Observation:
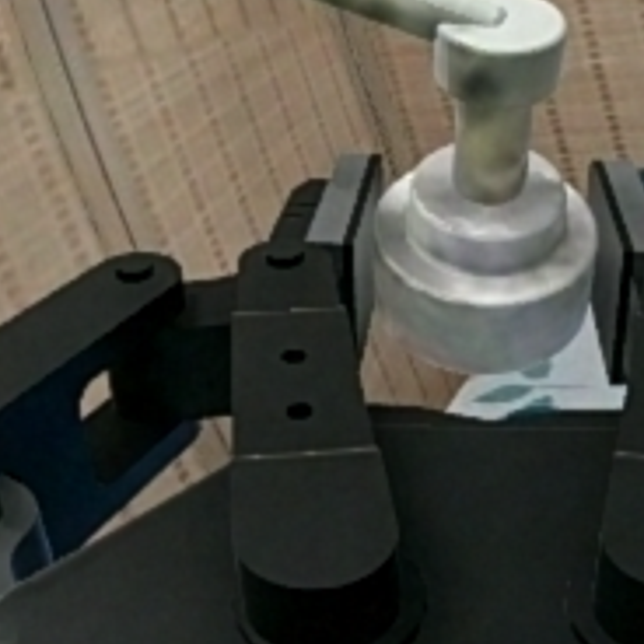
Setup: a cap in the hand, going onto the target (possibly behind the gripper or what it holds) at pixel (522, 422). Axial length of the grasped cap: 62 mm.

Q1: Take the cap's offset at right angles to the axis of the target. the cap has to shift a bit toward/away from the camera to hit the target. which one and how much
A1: away, 2.5 mm

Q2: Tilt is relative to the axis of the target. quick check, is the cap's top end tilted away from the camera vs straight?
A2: no

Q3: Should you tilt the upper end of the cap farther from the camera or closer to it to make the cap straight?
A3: farther

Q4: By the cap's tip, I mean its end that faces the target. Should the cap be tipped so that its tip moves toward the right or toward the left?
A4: Its tip should move toward the right.

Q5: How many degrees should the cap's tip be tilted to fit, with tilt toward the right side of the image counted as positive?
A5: 15°
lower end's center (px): [480, 295]
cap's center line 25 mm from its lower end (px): [489, 179]
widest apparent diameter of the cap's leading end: 216 px
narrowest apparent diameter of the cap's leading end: 152 px
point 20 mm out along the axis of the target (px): [494, 332]
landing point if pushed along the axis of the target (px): [522, 430]
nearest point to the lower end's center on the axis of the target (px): [480, 289]
